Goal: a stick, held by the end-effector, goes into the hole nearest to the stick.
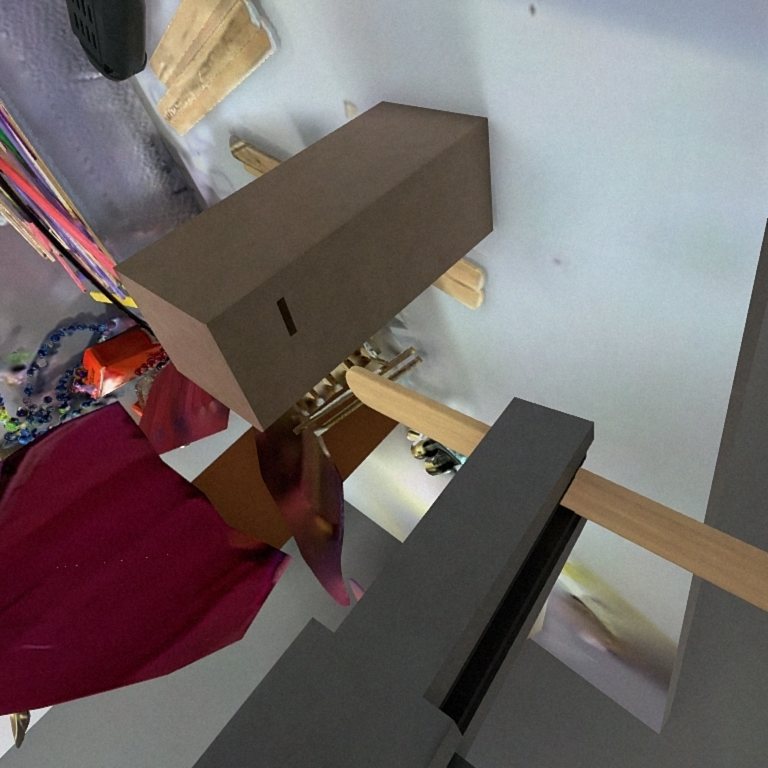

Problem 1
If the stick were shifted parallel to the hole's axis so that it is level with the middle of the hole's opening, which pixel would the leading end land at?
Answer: (275,338)
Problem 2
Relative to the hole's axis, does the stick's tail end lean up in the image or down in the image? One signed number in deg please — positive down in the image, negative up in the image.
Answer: -3
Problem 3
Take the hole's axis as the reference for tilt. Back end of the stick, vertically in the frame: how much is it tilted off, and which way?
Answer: 3°, up
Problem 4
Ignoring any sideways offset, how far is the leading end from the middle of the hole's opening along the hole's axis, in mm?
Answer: 26.1 mm
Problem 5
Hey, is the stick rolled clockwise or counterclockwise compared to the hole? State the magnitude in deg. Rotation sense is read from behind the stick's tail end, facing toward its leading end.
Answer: 0 deg
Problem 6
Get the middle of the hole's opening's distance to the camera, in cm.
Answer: 14.2 cm
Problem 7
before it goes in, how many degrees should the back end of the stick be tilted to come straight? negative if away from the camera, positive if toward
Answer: -4°
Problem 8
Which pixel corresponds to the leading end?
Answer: (349,379)
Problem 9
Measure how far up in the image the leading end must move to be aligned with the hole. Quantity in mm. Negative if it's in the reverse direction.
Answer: 5.9
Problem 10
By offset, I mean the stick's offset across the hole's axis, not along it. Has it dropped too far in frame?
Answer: Yes
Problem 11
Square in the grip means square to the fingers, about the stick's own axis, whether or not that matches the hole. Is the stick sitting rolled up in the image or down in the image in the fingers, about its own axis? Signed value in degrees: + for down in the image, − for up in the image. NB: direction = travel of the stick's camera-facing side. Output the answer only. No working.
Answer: 0
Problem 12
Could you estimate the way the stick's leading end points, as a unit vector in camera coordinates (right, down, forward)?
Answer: [-0.71, -0.33, 0.62]
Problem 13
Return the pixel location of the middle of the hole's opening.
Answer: (287,317)
